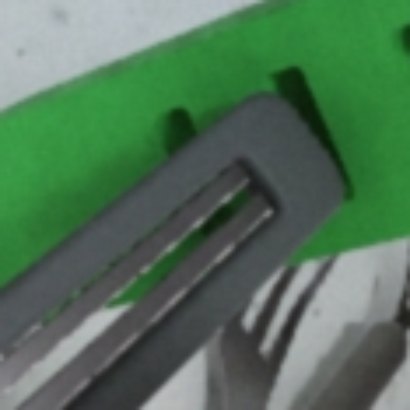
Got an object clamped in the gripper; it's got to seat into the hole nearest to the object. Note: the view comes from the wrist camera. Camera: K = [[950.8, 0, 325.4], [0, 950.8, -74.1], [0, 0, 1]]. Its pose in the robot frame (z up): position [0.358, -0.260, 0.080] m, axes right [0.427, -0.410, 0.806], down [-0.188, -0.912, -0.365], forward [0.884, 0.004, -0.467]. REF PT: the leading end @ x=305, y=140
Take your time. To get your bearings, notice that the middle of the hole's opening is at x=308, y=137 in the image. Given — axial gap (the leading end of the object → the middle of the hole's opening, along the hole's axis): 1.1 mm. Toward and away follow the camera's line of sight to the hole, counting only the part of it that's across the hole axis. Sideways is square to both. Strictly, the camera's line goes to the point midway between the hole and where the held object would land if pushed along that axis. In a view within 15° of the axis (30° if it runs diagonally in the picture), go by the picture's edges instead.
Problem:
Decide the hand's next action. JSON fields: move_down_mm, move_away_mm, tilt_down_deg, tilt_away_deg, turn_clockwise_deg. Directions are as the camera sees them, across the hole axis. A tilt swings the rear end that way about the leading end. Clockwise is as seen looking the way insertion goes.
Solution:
{"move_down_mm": 0.0, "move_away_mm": 0.3, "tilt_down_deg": 0, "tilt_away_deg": -20, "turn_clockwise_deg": 14}
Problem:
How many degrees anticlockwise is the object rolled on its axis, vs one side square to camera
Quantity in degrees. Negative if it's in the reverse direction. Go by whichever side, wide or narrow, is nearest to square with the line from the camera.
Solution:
-6
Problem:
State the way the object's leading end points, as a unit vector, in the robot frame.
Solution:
[0.94, 0.12, 0.32]
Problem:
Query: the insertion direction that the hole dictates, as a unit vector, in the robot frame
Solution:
[1.00, 0.00, 0.00]
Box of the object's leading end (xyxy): [258, 82, 355, 196]
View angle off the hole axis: 35°
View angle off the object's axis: 56°
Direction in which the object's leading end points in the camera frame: [0.61, -0.40, 0.68]
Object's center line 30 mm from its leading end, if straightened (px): x=149, y=275
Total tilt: 20°
